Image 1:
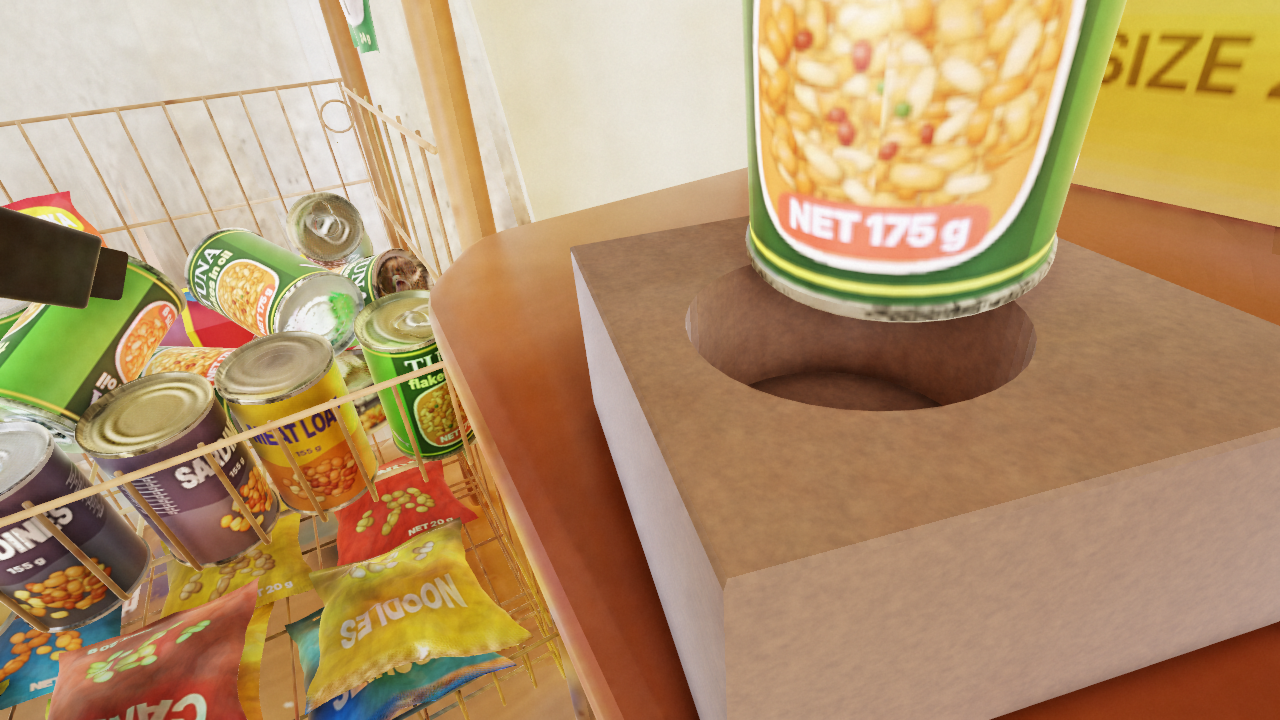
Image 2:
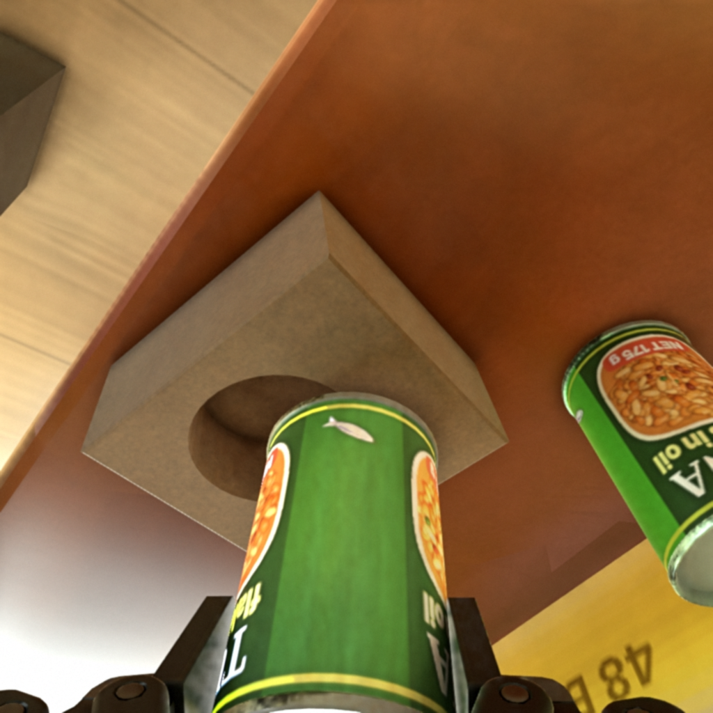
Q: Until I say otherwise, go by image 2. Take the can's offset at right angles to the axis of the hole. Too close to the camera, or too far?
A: Too far.
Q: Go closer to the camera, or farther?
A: Closer.
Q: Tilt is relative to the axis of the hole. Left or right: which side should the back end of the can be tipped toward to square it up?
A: Right
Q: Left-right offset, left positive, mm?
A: -23.3 mm
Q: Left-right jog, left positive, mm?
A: 23.3 mm
